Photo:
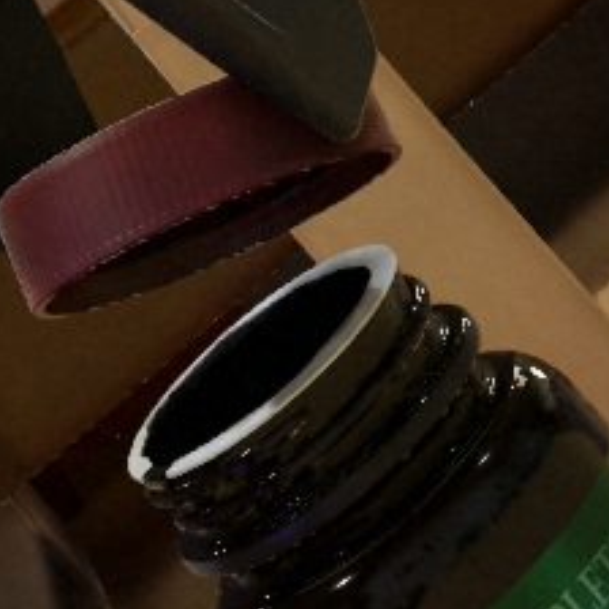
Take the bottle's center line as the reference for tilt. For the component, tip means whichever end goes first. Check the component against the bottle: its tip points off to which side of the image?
Left
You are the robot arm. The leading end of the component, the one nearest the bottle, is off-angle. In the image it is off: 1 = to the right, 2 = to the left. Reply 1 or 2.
2
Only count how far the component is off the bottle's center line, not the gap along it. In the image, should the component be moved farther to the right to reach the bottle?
No
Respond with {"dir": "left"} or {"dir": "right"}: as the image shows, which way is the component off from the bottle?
{"dir": "right"}
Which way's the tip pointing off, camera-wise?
Toward the camera.
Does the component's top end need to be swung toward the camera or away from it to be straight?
The top end needs to be swung toward the camera.
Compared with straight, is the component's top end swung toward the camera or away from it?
The top end is swung away from the camera.
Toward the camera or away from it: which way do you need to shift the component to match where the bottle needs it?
Away
